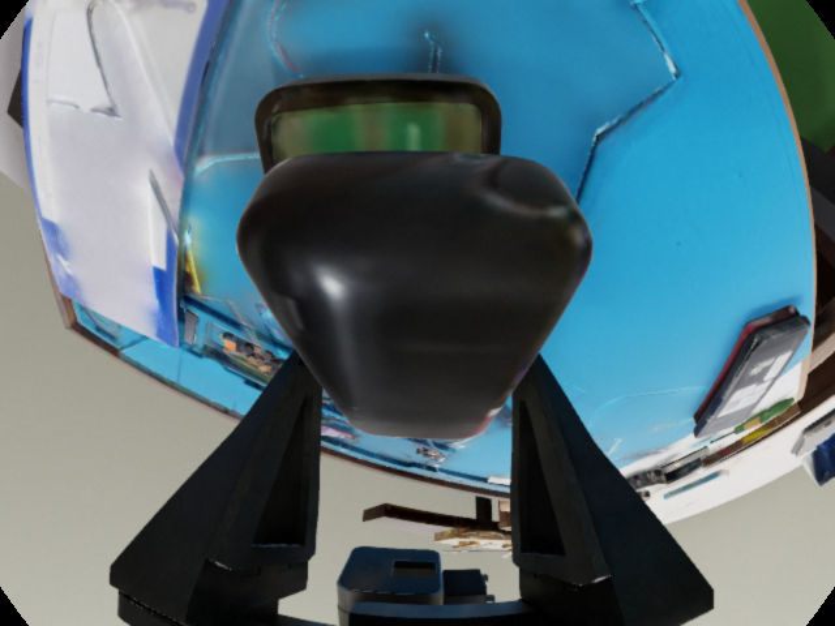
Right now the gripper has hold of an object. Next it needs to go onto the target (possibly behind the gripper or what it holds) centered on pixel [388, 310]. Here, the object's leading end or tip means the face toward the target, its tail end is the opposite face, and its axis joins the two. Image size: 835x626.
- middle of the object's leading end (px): [410, 336]
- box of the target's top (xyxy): [243, 92, 519, 413]
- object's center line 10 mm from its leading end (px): [408, 367]
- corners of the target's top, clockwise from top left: [243, 104], [519, 92], [465, 413], [333, 407]
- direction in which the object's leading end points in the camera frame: [0.03, -0.82, 0.58]
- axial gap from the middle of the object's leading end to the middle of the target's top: 10.7 mm
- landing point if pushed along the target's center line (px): [412, 310]
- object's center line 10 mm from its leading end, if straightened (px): [408, 364]

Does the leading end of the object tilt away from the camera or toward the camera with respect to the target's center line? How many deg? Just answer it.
10° toward

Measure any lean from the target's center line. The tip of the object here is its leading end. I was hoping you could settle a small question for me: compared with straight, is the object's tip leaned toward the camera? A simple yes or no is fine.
Yes

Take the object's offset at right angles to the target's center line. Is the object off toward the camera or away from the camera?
toward the camera

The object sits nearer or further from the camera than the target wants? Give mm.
Nearer, 0.9 mm.

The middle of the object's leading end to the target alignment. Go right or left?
left
